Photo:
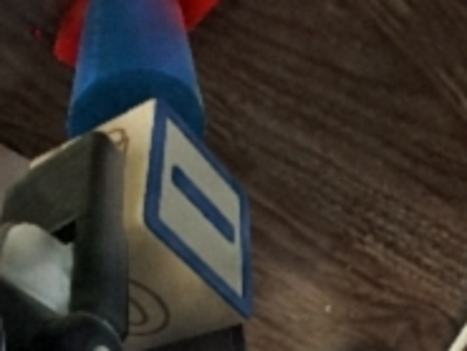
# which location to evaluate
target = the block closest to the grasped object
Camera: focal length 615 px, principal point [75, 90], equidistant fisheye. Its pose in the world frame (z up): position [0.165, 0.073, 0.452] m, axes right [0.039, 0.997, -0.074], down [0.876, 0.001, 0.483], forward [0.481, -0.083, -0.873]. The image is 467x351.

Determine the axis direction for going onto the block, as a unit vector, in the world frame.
[0.00, 0.00, -1.00]
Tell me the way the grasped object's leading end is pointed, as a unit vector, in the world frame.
[-0.15, 0.11, -0.98]
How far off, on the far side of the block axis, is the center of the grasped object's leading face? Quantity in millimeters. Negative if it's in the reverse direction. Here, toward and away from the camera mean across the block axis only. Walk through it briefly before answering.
Leading end at [138, 177], block at [136, 131]
Gap along the axis ≈ 15.4 mm
Pushed straight on, it lands at [137, 133]
Its miss has a component of 2.2 px away from the camera
Scale that way ≈ 3.98 px/mm
Offset = 2.2 / 3.98 = 0.6 mm
Final answer: 0.6
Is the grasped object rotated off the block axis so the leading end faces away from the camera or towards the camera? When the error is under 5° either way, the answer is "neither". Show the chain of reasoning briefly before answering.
If it were straight, the grasped object would be seen about 37° from end-on
It's seen about 45° from end-on
Its rear end leans 45 - 37 = 8° away from the camera, so its leading end points towards the camera
Final answer: Towards
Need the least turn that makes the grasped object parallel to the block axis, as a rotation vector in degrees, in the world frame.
[-6, -8, 0]
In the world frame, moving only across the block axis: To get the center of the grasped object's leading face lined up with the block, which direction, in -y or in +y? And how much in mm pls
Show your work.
Move right ≈ -0.2 mm, along [-0.03, 1.00, 0.00]
Move away from the camera ≈ -0.6 mm, along [1.00, 0.03, 0.00]
y: -0.2 × 1.0 + -0.6 × 0.03 = -0.2 mm
Final answer: 0.2 mm -y
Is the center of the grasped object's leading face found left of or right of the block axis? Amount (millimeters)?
0.2 mm right
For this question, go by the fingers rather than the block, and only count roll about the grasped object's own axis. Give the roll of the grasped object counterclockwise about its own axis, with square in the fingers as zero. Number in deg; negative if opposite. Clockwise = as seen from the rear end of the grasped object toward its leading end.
0
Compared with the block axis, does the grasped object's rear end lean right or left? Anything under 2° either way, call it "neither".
Left
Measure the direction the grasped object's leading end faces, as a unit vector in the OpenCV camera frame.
[0.17, -0.60, 0.78]
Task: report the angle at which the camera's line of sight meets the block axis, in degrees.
33
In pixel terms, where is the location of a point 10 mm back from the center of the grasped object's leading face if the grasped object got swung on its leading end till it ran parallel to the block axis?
[139, 211]
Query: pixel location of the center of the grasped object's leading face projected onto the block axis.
[137, 175]
